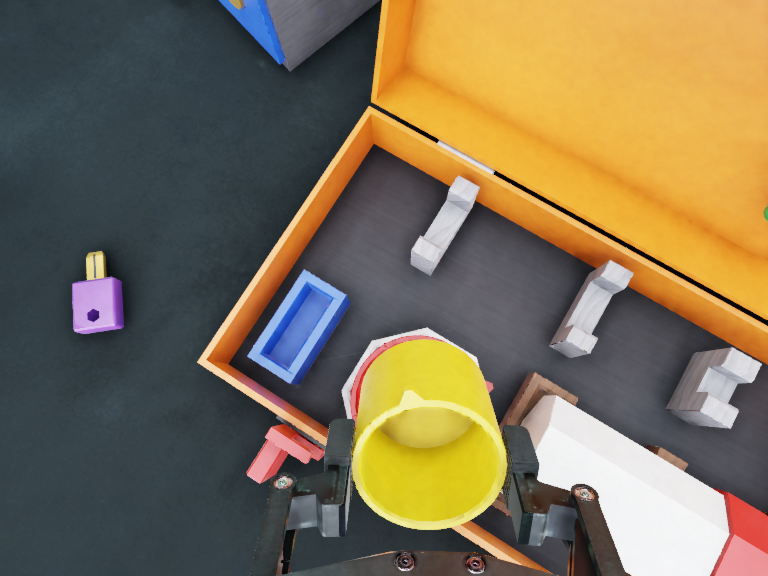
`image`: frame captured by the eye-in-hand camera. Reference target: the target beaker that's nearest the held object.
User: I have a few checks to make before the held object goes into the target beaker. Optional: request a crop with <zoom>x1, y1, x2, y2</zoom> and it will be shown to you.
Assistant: <zoom>290, 180, 570, 460</zoom>
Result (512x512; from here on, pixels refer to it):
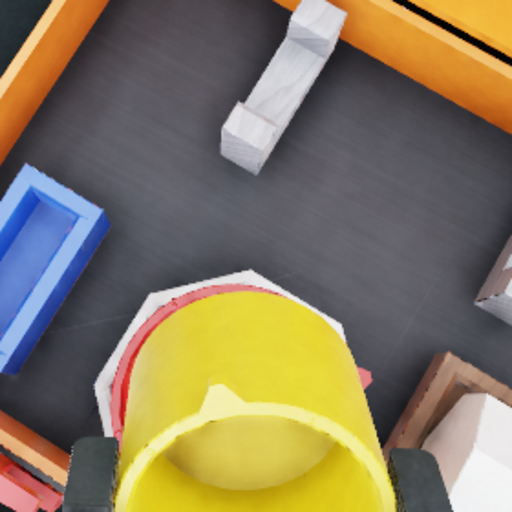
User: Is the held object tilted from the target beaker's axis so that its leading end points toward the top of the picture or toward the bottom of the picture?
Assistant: Up
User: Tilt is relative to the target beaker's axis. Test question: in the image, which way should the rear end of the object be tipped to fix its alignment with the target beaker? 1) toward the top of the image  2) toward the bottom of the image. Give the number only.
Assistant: 1
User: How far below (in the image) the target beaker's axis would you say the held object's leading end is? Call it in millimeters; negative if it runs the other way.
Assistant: -2.6
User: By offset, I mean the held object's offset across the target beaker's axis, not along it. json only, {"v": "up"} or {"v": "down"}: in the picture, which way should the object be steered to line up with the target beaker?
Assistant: {"v": "down"}
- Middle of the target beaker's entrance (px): [233, 407]
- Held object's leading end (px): [243, 395]
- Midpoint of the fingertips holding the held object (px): [251, 497]
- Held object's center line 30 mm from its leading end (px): [250, 481]
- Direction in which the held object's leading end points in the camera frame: [0.03, -0.33, 0.94]
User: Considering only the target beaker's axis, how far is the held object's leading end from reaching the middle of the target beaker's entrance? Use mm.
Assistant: Hard to tell when looking along the axis: probably 6 to 30 mm. A look from the side would settle it.
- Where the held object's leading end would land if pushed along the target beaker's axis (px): [240, 395]
